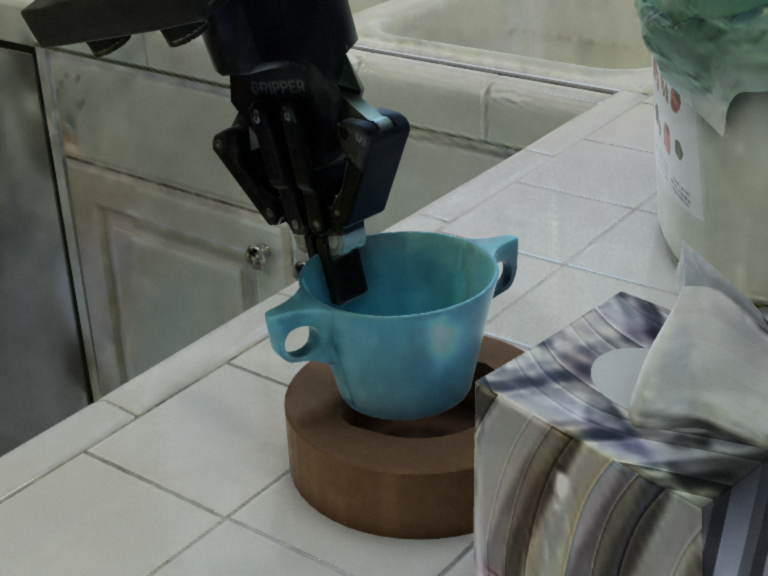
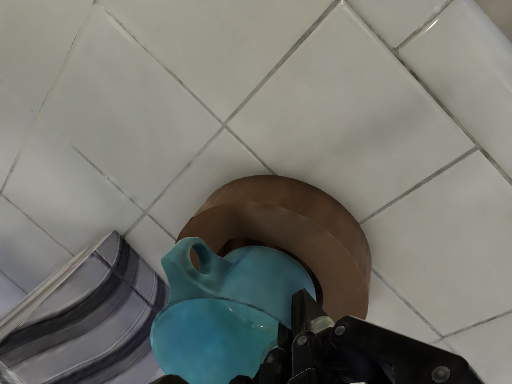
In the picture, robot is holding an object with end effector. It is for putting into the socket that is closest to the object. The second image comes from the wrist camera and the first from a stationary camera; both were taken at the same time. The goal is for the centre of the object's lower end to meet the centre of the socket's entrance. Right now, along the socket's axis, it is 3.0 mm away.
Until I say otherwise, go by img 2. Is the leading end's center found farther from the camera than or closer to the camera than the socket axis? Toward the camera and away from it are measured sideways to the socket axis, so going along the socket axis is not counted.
closer

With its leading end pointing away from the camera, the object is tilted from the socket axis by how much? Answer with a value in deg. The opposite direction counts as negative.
1

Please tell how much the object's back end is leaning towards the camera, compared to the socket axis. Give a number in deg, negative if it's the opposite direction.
1
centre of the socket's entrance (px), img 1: (420, 393)
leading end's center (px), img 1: (405, 387)
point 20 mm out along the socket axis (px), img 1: (419, 359)
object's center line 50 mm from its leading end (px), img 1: (400, 300)
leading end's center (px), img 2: (265, 285)
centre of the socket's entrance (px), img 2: (263, 290)
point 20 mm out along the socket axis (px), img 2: (254, 311)
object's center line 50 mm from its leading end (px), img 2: (241, 344)
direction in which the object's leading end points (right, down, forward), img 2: [0.29, -0.46, 0.84]
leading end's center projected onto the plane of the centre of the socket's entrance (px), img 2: (266, 282)
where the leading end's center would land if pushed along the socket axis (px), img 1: (405, 392)

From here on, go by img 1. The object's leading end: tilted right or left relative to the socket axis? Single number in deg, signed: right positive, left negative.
1

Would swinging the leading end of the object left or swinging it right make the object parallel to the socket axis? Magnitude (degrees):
left, 1°
